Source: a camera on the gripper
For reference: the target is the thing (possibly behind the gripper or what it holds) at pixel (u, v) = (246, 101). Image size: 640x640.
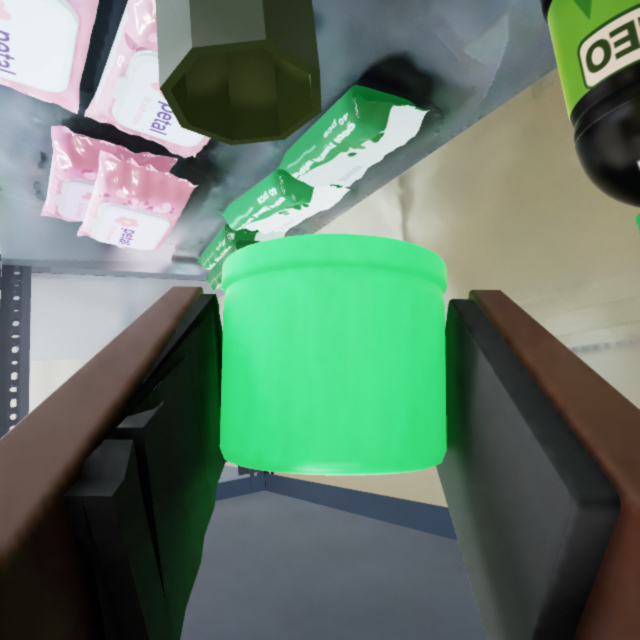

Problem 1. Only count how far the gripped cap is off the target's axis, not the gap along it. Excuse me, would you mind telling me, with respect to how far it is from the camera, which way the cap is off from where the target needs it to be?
Too near the camera

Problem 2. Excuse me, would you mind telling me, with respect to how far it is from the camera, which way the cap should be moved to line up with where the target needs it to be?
Farther from the camera

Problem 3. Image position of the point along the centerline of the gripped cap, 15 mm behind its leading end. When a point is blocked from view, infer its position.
(332, 381)

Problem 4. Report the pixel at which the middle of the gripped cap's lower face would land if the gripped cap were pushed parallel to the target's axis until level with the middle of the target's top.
(312, 86)

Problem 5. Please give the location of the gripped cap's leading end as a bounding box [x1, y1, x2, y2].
[222, 232, 445, 298]

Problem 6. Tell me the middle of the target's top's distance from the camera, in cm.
7.9 cm

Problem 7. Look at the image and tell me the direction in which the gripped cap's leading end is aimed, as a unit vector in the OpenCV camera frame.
[0.01, -0.98, 0.18]

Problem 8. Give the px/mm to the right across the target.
6.5

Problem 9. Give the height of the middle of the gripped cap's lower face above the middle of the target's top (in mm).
29

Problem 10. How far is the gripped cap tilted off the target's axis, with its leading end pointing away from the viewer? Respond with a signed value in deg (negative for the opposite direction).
1

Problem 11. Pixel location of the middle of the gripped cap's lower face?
(333, 272)

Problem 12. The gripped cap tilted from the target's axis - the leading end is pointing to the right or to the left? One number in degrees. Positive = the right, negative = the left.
7

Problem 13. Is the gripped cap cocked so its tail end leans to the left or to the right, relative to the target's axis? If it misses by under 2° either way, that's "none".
left
